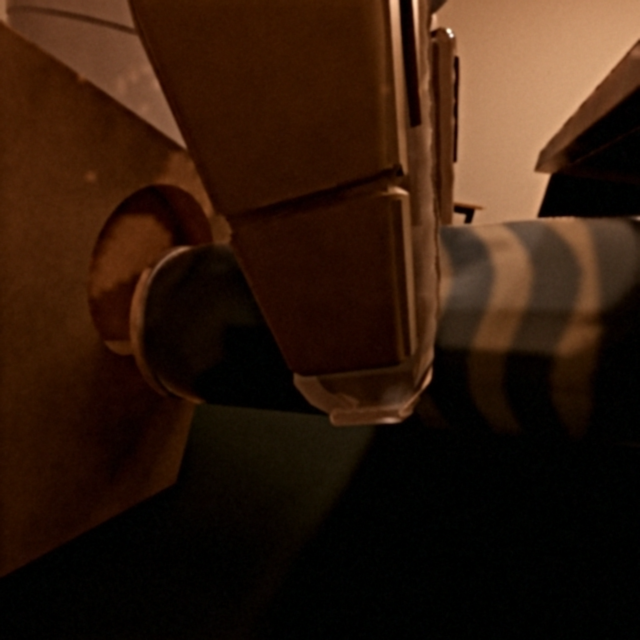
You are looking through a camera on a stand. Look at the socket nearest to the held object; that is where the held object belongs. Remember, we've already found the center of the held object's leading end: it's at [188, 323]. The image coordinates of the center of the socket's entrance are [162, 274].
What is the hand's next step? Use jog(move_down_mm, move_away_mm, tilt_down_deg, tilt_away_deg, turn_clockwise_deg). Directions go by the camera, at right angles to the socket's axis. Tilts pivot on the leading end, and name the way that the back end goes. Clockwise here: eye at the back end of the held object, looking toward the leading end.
jog(-12.9, -11.4, 14, 5, 0)
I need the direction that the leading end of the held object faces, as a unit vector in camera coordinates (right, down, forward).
[-0.93, -0.01, 0.36]
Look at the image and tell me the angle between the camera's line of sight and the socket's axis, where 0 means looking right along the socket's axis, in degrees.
51
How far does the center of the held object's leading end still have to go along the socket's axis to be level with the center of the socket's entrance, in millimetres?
7 mm
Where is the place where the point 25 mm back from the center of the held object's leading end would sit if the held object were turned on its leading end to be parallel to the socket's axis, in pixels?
[252, 343]
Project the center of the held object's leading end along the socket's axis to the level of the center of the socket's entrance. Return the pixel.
[171, 318]
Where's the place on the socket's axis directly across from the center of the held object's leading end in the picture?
[179, 279]
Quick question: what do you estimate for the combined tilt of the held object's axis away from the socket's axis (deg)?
14
